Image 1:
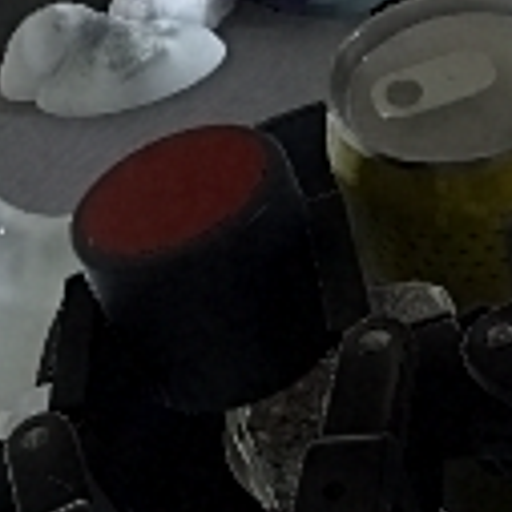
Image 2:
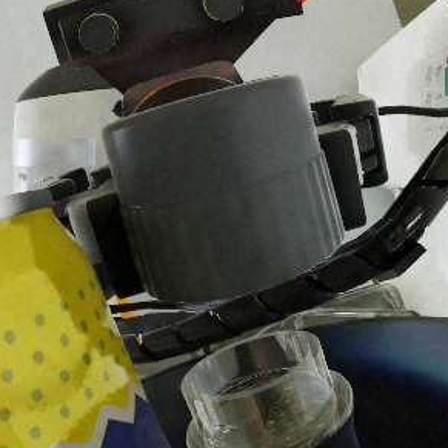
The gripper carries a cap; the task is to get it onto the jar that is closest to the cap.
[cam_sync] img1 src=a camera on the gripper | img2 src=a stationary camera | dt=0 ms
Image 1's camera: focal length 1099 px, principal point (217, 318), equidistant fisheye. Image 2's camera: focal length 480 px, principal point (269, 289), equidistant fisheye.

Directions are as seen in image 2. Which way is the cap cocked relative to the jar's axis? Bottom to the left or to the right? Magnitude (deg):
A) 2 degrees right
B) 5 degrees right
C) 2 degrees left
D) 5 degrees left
C
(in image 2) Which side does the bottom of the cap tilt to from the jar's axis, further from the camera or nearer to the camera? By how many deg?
further, 10 degrees
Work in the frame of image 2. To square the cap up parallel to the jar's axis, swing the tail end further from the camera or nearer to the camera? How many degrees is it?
further, 10 degrees
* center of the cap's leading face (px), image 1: (238, 326)
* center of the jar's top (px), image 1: (300, 391)
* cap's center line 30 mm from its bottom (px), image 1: (180, 204)
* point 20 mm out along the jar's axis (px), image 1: (275, 333)
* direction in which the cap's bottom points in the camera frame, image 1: [0.35, 0.71, 0.61]
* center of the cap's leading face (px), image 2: (241, 252)
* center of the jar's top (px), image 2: (249, 362)
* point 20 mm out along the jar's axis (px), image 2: (220, 279)
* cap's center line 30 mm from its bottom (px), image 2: (203, 114)
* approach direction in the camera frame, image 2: [0.30, 0.92, 0.25]
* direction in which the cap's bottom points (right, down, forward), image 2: [0.23, 0.88, 0.40]
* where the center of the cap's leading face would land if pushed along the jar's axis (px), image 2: (275, 353)
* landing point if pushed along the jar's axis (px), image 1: (271, 396)
